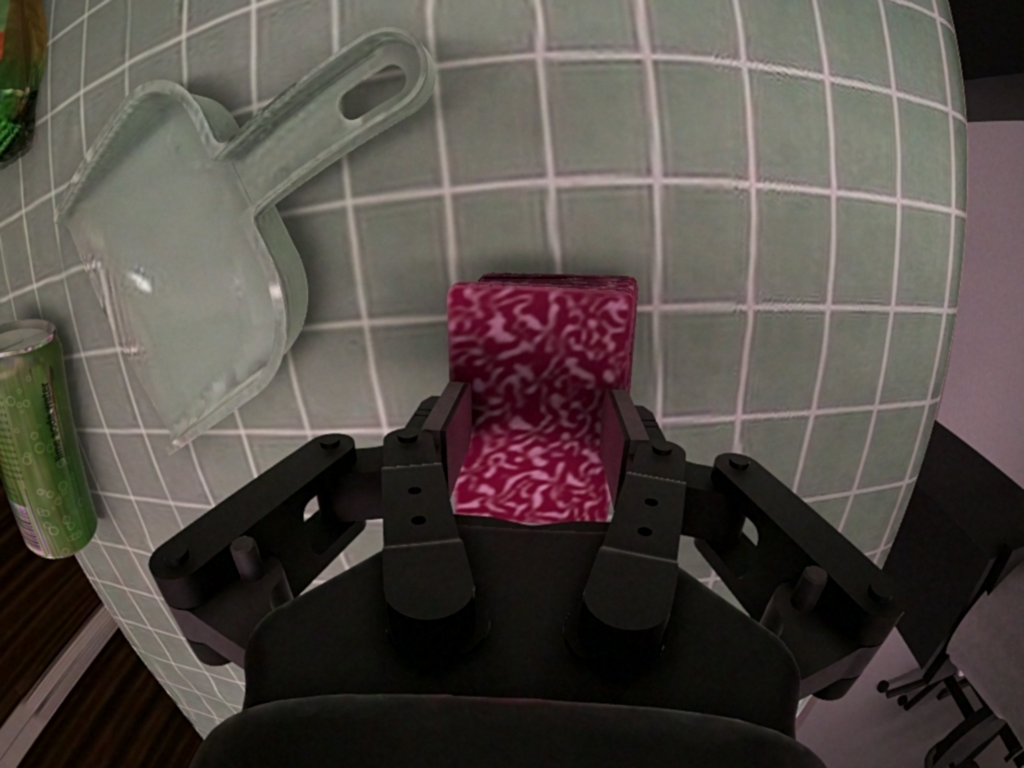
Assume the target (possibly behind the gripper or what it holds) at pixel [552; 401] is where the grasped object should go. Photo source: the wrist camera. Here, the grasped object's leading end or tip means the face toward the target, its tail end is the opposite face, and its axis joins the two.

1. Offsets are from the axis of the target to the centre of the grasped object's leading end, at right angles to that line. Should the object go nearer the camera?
No

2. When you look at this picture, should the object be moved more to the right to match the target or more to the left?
right
